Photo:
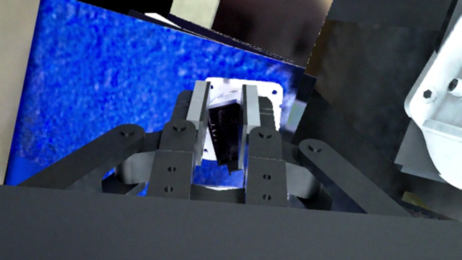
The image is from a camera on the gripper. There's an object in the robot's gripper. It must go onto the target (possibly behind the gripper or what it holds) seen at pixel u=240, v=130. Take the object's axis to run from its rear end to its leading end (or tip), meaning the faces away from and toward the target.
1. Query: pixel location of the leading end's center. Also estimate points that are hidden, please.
(230, 134)
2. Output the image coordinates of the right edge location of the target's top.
(280, 129)
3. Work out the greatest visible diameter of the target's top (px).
79
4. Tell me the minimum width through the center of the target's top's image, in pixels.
76
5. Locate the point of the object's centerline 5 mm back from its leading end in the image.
(230, 137)
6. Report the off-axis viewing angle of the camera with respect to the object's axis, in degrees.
17
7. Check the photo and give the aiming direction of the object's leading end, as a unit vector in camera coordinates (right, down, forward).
[0.00, -0.29, 0.96]
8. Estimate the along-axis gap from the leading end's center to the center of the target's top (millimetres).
11
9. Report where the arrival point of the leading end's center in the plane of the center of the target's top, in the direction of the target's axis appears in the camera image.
(230, 128)
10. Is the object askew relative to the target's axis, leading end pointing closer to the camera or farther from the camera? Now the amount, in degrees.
1° closer
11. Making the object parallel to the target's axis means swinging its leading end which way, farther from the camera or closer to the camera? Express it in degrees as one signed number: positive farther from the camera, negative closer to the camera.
1
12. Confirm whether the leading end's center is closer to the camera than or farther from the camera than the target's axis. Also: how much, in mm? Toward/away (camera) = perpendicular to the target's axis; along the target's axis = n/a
1 mm closer
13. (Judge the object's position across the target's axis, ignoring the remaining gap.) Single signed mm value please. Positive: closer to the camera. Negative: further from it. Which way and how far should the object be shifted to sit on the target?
-1
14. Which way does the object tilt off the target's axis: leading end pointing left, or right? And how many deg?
0°
